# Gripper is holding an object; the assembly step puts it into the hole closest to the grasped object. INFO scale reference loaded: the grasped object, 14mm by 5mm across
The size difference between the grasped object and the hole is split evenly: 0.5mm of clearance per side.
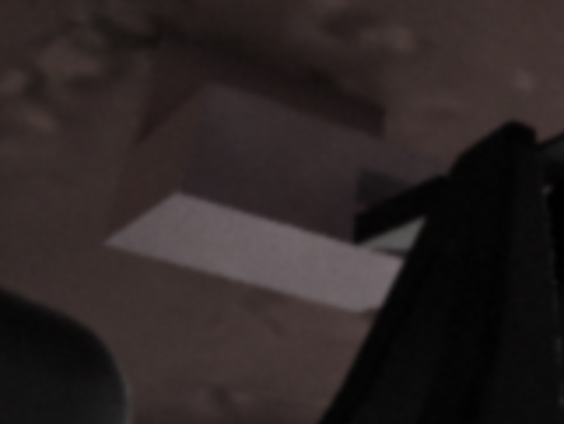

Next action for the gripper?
Turn the object 13° clockwise, as seen from its tail end. Shift the object 0.0050 m toward the top of the picture and 0.0065 m further from the camera. Then slide it straight in.
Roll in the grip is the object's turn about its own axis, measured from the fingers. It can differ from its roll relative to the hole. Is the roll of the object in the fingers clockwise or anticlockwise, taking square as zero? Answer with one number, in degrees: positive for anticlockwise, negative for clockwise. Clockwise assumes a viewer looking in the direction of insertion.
14
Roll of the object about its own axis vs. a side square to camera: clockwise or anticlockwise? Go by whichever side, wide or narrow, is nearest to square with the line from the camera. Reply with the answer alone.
Clockwise
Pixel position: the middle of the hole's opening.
(398, 197)
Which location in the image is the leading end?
(392, 233)
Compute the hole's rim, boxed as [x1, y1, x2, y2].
[353, 167, 441, 227]
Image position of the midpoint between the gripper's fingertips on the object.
(541, 156)
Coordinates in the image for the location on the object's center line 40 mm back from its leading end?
(523, 179)
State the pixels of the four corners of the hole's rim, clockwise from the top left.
(362, 167), (441, 193), (434, 227), (353, 201)
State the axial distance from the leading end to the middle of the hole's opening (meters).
0.0064 m
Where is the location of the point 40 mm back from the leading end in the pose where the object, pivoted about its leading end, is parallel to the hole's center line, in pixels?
(526, 182)
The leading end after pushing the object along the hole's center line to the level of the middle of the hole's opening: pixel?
(375, 240)
